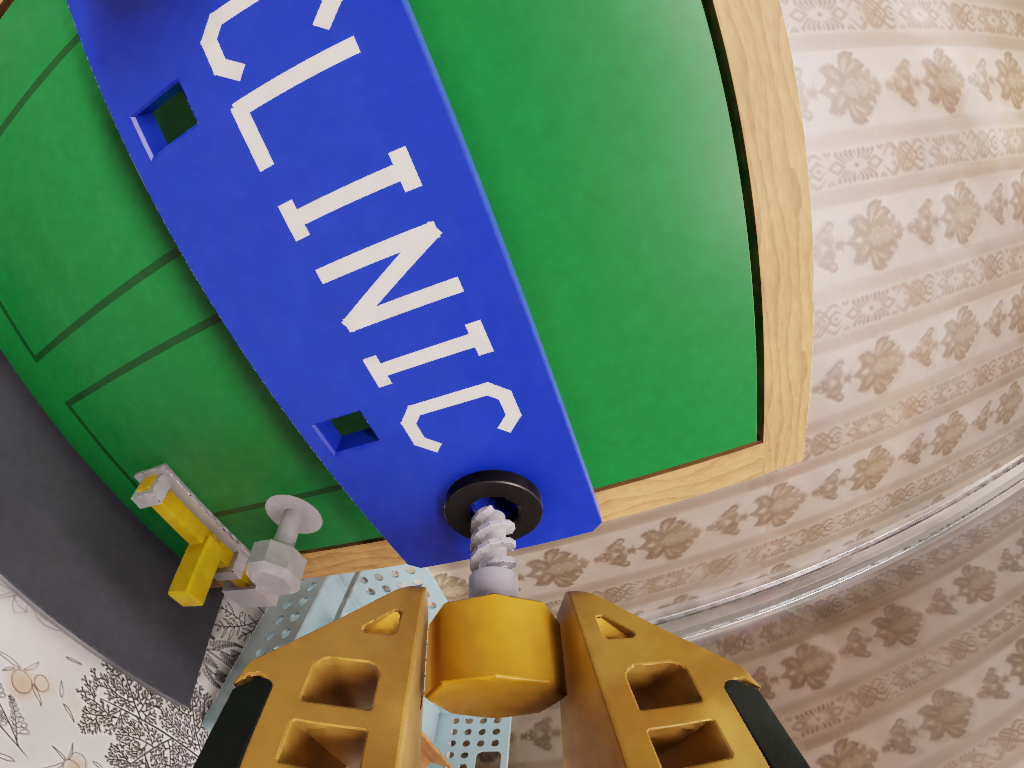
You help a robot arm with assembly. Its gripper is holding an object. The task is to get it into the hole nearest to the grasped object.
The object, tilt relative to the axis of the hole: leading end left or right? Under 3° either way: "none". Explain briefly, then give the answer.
Leading end at (492, 516)
30 mm back along its center line: (494, 631)
If it were straight, that would be at (492, 631)
The difference has a component of 1.6 px right
At about 5.11 px/mm, that's 1.6 / 5.11 = 0.3 mm
Its tail end leans asin(0.3 / 30) = 1° that way, so its leading end points left
So: none
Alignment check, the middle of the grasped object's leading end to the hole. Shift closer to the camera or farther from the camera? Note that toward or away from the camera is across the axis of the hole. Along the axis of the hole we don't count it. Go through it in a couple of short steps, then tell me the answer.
Leading end at (492, 516), hole at (493, 514)
Gap along the axis ≈ 2.7 mm
Pushed straight in, it lands at (492, 507)
Its miss has a component of 7.1 px closer to the camera
Scale that way ≈ 2.62 px/mm
Offset = 7.1 / 2.62 = 2.7 mm
So: farther
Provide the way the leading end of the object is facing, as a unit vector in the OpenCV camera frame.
[-0.04, -0.58, 0.82]
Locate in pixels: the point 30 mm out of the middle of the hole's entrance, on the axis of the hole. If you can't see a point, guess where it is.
(494, 625)
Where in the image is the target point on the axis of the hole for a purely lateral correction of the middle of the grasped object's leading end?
(493, 523)
